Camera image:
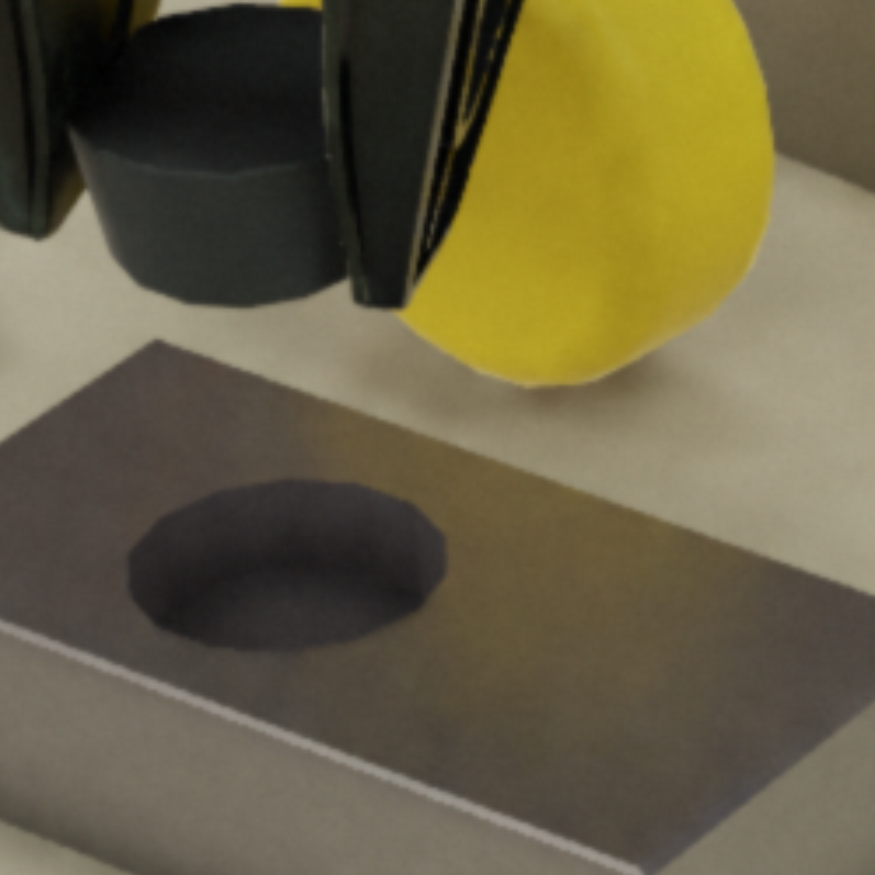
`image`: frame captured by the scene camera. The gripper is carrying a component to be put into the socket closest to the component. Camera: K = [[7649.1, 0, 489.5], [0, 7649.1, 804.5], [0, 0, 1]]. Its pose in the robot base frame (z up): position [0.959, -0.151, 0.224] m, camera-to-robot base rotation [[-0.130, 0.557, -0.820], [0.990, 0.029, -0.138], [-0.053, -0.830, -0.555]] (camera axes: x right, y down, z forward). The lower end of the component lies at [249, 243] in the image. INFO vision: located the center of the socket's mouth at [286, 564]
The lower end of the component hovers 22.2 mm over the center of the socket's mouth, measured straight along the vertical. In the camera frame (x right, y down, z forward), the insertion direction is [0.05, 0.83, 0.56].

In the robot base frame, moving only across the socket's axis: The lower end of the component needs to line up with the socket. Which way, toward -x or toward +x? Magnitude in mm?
4.5 mm +x
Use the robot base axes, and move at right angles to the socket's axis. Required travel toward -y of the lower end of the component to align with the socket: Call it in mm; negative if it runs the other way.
-1.6
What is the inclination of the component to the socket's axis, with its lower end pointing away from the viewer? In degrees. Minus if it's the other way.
+1
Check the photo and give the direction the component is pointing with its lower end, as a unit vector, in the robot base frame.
[-0.02, 0.01, -1.00]
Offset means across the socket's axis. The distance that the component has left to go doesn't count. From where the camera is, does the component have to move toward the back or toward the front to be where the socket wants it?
front
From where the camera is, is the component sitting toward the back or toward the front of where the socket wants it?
back
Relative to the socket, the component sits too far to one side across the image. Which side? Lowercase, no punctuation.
left
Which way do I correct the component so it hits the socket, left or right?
right
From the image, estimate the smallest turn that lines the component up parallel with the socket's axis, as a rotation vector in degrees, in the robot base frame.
[0, -1, 0]
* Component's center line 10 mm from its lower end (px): [237, 111]
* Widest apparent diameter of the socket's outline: 322 px
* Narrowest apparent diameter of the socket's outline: 169 px
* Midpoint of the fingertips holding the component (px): [235, 209]
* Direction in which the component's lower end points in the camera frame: [0.06, 0.82, 0.57]
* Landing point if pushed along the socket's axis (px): [273, 528]
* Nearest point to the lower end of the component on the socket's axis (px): [263, 277]
